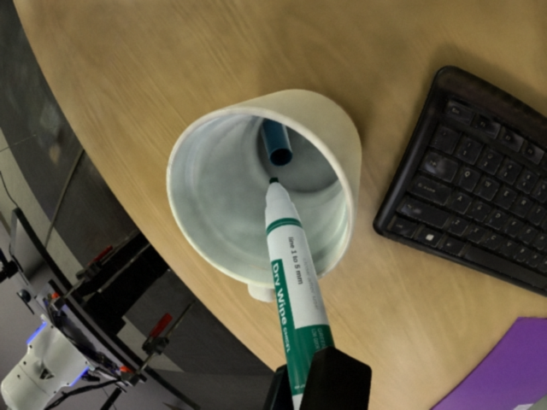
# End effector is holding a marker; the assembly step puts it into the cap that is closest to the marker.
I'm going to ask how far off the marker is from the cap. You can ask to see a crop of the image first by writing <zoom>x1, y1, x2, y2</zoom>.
<zoom>220, 130, 320, 230</zoom>
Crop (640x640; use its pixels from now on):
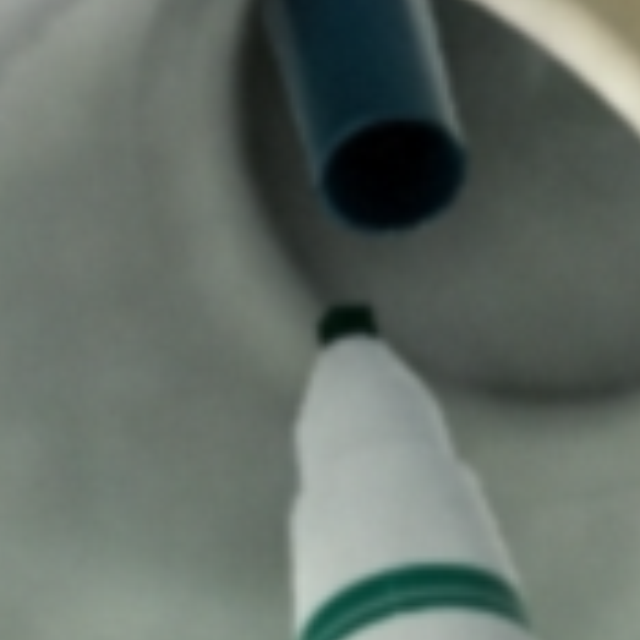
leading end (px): x=350, y=308
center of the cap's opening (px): x=391, y=175
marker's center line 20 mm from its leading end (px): x=386, y=470
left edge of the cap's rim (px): x=324, y=191
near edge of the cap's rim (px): x=379, y=120
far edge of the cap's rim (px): x=403, y=227
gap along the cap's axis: 14 mm
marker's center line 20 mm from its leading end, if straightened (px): x=385, y=469
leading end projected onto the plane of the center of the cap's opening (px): x=329, y=215

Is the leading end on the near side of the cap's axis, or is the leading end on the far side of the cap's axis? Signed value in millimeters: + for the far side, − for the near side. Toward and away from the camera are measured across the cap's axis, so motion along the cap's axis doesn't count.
3

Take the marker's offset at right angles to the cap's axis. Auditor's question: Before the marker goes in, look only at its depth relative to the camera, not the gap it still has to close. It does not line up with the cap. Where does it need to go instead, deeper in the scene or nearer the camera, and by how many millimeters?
Nearer the camera, 3 mm

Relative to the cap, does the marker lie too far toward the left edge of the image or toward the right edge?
It lies too far toward the left edge.

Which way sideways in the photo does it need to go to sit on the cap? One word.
right
